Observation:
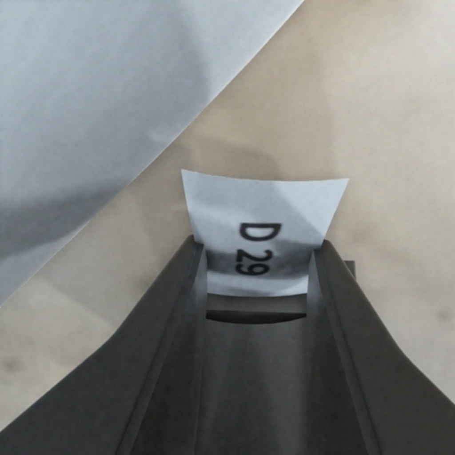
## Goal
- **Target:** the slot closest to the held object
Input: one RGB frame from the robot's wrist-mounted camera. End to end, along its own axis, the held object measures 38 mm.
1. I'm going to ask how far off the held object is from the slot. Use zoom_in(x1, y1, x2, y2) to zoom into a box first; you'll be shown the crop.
zoom_in(140, 110, 380, 350)
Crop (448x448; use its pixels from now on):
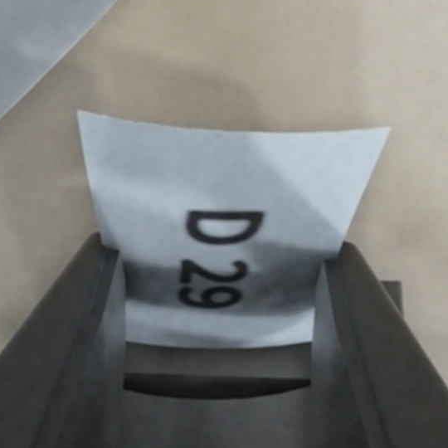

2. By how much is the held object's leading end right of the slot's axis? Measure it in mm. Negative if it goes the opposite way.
+0.9

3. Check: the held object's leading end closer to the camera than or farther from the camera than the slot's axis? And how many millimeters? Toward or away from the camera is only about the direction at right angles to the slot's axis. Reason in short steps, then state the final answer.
Leading end at (214, 345), slot at (210, 387)
Gap along the axis ≈ 1.7 mm
Pushed straight in, it lands at (215, 351)
Its miss has a component of 35.0 px farther from the camera
Scale that way ≈ 9.97 px/mm
Offset = 35.0 / 9.97 = 3.5 mm
So: Farther, 3.5 mm

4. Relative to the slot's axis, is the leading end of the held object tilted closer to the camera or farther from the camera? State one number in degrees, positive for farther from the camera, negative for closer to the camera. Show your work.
Leading end at (214, 345)
30 mm back along its center line: (232, 188)
If it were straight, that would be at (198, 182)
The difference has a component of 8.6 px closer to the camera
At about 12.6 px/mm, that's 8.6 / 12.6 = 0.7 mm
Its back end leans asin(0.7 / 30) = 1° that way, so its leading end points farther from the camera
So: +1
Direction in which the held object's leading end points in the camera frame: [0.01, 0.47, 0.88]
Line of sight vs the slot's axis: 19°
